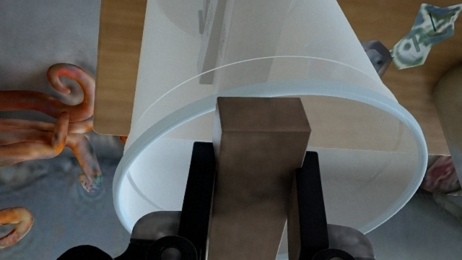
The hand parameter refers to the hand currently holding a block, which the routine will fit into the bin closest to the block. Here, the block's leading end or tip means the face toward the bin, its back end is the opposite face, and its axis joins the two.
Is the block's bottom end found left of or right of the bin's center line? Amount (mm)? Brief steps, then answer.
Leading end at [243, 184], bin at [271, 196]
Gap along the axis ≈ 6.3 mm
Pushed straight in, it lands at [241, 168]
Its miss has a component of 25.4 px left
Scale that way ≈ 2.8 px/mm
Offset = 25.4 / 2.8 = 9.1 mm
Answer: 9.1 mm left
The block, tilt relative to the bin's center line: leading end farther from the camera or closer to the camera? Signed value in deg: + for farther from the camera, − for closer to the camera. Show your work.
If it were straight, the block would be seen about 57° from end-on
It's seen about 49° from end-on
Its back end leans 57 - 49 = 8° closer to the camera, so its leading end points farther from the camera
Answer: 8
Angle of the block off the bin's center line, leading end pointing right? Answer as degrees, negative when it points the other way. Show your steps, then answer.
Leading end at [243, 184]
10 mm back along its center line: [247, 207]
If it were straight, that would be at [247, 210]
The difference has a component of 0.7 px right
At about 3.12 px/mm, that's 0.7 / 3.12 = 0.2 mm
Its back end leans asin(0.2 / 10) = 1° that way, so its leading end points left
Answer: -1
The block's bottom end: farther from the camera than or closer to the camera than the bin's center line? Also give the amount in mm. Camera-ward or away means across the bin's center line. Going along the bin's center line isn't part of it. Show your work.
Leading end at [243, 184], bin at [271, 196]
Gap along the axis ≈ 6.3 mm
Pushed straight in, it lands at [241, 168]
Its miss has a component of 32.5 px closer to the camera
Scale that way ≈ 1.51 px/mm
Offset = 32.5 / 1.51 = 21.5 mm
Answer: 21.5 mm closer
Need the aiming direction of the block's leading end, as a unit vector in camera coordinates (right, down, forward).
[-0.12, -0.67, 0.73]
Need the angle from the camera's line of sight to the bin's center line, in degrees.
59
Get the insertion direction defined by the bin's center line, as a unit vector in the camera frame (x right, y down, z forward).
[-0.11, -0.77, 0.63]
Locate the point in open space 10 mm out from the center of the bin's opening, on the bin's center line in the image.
[276, 220]
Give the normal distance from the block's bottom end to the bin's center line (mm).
23.3
